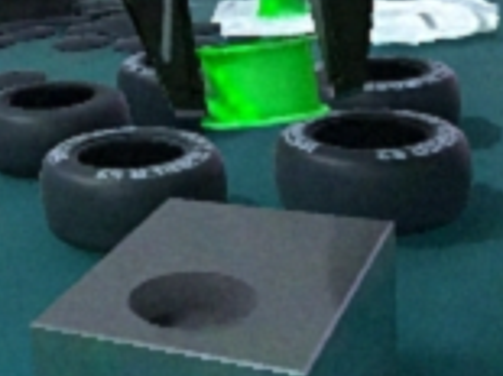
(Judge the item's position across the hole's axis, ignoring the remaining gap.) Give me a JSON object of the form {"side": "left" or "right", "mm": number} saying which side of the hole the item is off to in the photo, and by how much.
{"side": "right", "mm": 13.3}
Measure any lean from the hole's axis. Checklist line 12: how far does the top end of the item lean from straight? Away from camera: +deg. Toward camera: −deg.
10.7°
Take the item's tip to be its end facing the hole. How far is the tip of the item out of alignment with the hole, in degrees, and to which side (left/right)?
4.4 degrees, right
